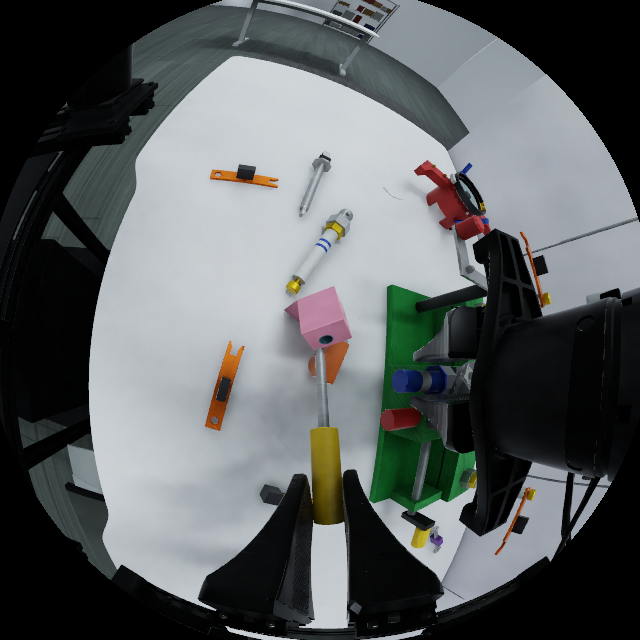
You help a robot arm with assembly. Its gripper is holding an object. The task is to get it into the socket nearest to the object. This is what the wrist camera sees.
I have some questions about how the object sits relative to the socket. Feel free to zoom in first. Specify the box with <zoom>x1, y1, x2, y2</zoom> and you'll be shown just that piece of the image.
<zoom>270, 310, 370, 410</zoom>
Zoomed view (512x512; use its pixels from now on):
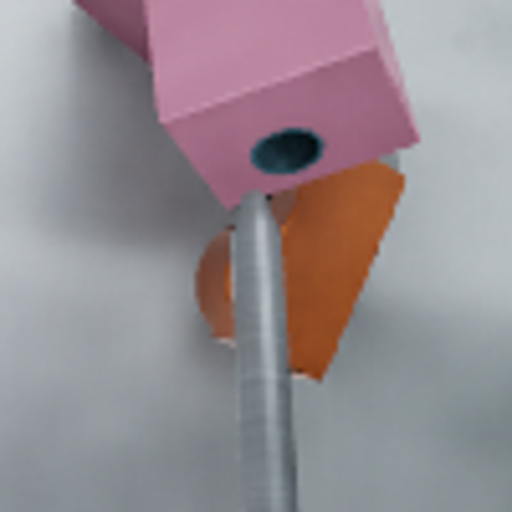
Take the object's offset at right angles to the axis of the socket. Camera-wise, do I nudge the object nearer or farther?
farther
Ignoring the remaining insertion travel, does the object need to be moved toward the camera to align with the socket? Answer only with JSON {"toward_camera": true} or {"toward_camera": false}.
{"toward_camera": false}
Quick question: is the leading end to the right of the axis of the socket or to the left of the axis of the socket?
left
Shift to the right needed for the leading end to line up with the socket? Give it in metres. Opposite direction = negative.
0.0052
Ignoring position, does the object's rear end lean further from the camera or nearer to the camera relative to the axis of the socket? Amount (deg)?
further, 3 degrees
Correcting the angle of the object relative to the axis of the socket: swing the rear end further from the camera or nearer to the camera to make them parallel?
nearer
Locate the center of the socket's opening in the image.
[287, 152]
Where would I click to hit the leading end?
[253, 194]
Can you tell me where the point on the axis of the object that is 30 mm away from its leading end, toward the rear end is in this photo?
[266, 426]
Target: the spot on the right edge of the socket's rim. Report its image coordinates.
[319, 146]
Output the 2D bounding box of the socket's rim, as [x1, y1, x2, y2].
[256, 132, 319, 171]
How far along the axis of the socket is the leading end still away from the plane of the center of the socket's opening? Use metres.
0.0093 m
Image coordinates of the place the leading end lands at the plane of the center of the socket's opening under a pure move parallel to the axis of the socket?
[243, 135]
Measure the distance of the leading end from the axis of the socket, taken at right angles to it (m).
0.0075 m
